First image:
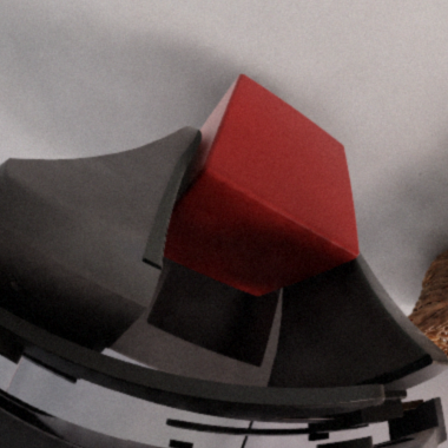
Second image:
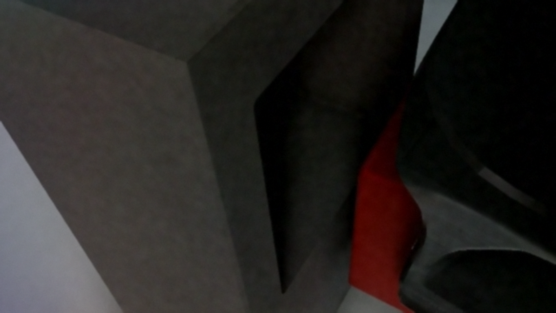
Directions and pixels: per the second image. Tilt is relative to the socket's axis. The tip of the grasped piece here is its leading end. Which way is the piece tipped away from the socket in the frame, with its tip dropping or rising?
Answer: rising
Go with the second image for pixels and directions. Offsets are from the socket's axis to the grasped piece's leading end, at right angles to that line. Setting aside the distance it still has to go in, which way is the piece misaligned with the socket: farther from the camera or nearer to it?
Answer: Farther
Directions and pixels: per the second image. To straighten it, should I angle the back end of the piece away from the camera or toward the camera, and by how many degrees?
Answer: Toward the camera, 3 degrees
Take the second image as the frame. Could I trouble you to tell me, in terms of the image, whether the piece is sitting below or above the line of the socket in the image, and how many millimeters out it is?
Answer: Below, 2.3 mm
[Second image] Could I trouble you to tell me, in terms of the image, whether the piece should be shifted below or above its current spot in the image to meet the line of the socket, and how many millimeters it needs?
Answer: Above, 2.3 mm
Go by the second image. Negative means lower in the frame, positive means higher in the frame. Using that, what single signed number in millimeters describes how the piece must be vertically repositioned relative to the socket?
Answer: +2.3 mm
